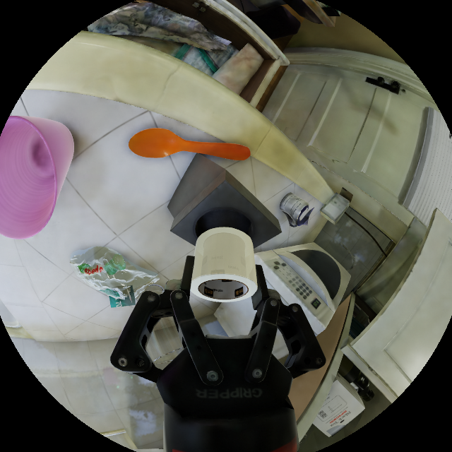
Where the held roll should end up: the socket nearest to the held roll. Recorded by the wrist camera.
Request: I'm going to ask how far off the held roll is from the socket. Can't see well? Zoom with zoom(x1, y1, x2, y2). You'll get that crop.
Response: zoom(170, 180, 300, 310)
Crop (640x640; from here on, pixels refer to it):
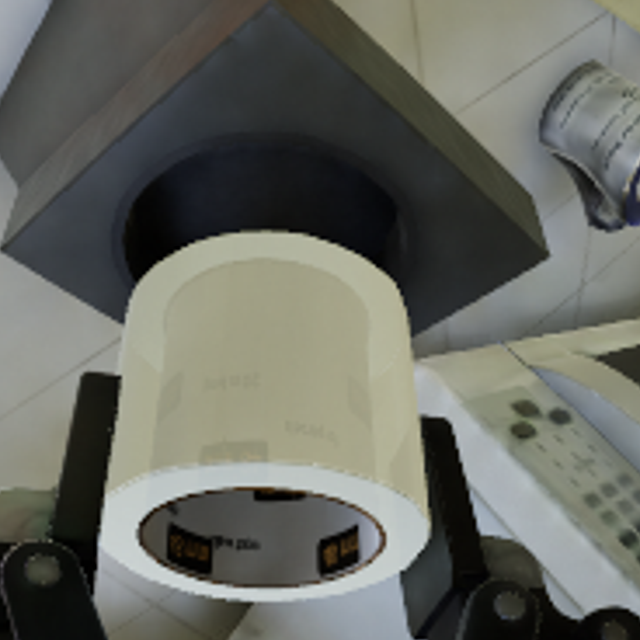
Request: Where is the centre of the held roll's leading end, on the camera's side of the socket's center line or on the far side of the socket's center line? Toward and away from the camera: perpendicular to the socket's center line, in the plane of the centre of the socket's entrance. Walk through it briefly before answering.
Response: Leading end at (266, 330), socket at (264, 254)
Gap along the axis ≈ 13.4 mm
Pushed straight in, it lands at (268, 282)
Its miss has a component of 28.2 px away from the camera
Scale that way ≈ 3.2 px/mm
Offset = 28.2 / 3.2 = 8.8 mm
So: far side
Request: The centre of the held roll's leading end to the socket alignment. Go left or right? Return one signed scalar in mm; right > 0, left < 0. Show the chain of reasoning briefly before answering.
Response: Leading end at (266, 330), socket at (264, 254)
Gap along the axis ≈ 13.4 mm
Pushed straight in, it lands at (268, 282)
Its miss has a component of 4.3 px right
Scale that way ≈ 4.69 px/mm
Offset = 4.3 / 4.69 = 0.9 mm
So: -0.9
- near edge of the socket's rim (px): (267, 141)
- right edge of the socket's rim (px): (406, 257)
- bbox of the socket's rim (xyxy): [122, 143, 405, 341]
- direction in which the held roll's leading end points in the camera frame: [0.01, -0.69, 0.72]
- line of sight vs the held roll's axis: 51°
